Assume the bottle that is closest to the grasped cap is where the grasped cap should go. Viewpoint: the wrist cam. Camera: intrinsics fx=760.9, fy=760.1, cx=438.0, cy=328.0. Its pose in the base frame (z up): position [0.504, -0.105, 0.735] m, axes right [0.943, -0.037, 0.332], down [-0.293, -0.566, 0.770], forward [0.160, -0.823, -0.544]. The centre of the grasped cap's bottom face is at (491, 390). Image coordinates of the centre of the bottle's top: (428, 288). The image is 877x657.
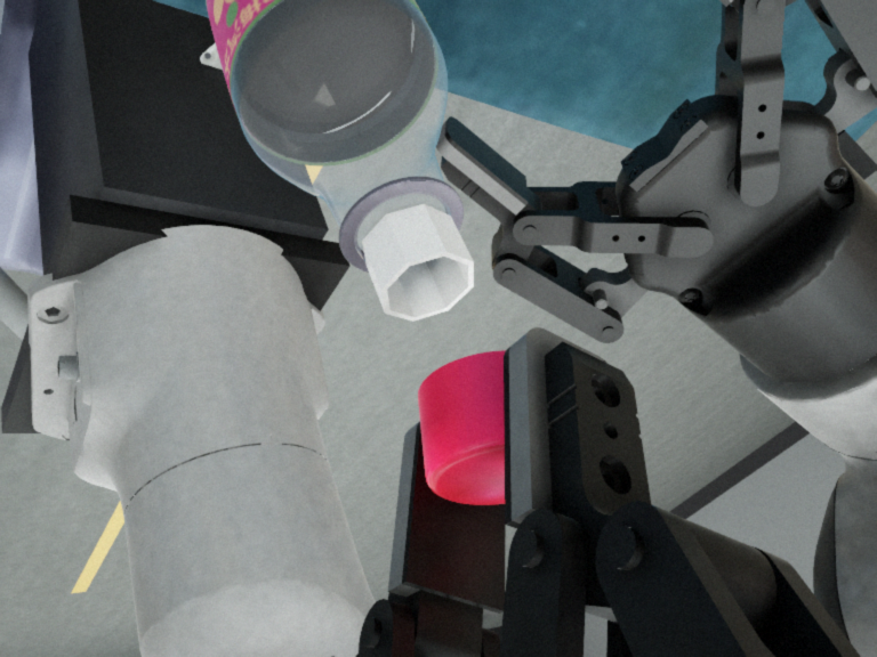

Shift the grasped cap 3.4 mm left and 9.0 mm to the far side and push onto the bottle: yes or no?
No. Swing the grasped cap's tail end 13.6° right, pivoting on its leading end. Then make that move, and guide it straight on.
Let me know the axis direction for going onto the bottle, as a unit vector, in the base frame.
[0.00, 0.00, -1.00]
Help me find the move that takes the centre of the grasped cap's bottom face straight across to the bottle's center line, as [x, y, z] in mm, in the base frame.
[-1.4, -9.5, 0.0]
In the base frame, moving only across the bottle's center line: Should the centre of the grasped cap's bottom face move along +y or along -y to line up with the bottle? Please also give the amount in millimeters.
-y, 9.5 mm
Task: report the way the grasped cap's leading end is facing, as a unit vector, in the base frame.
[0.24, 0.02, -0.97]
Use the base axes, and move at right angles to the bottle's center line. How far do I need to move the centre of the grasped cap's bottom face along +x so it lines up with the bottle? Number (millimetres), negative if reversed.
-1.4
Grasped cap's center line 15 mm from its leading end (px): (502, 458)
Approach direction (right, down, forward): [-0.33, -0.77, 0.54]
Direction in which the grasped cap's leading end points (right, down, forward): [-0.10, -0.83, 0.55]
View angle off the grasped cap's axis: 61.8°
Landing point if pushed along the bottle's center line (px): (432, 260)
